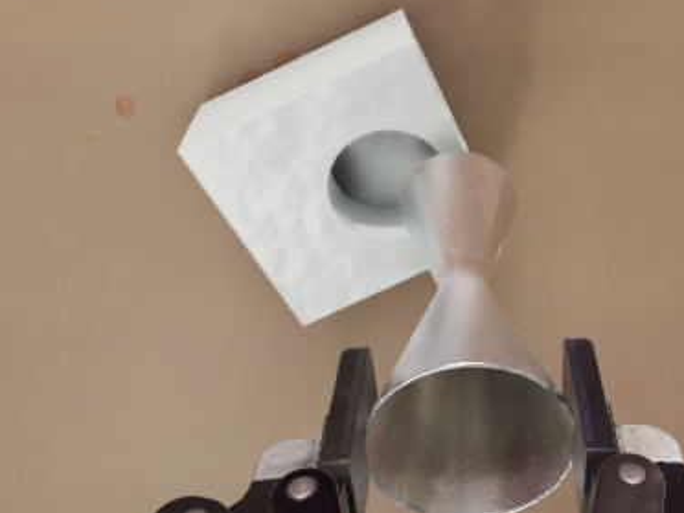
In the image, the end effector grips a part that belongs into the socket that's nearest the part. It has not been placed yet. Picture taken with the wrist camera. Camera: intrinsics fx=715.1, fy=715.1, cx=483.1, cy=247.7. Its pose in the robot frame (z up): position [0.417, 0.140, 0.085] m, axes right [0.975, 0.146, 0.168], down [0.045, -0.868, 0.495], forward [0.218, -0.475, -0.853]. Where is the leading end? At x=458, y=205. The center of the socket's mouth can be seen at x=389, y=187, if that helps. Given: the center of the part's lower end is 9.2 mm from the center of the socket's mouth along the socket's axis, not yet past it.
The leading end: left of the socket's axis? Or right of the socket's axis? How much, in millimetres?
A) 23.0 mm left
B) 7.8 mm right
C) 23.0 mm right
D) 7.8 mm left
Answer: C
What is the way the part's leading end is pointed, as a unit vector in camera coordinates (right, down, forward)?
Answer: [-0.05, -0.51, 0.86]
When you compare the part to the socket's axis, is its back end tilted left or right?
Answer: left
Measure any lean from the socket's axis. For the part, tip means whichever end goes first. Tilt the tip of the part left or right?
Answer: Left
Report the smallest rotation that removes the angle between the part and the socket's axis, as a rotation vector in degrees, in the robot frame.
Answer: [-1, 7, 0]
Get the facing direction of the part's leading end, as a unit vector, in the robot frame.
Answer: [0.11, 0.02, -0.99]
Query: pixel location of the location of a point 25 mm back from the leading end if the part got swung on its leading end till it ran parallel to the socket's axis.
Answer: x=469, y=239
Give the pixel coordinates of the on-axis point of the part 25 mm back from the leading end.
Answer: x=460, y=240
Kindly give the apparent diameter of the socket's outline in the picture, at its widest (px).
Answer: 121
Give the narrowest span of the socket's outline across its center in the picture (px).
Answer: 109
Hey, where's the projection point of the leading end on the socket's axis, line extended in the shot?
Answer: x=390, y=198
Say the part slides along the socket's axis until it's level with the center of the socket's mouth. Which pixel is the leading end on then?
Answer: x=455, y=194
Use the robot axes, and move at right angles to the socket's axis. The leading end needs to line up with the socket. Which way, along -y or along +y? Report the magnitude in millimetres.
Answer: 1.4 mm +y
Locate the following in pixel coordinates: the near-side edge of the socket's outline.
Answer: x=375, y=131
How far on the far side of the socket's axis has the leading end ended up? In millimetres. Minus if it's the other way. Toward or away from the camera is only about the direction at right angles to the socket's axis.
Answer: 8.7
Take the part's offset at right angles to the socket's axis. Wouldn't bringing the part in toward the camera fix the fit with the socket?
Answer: Yes
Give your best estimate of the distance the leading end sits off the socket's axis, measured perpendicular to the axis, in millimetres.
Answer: 24.6
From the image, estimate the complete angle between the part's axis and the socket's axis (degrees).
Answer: 7
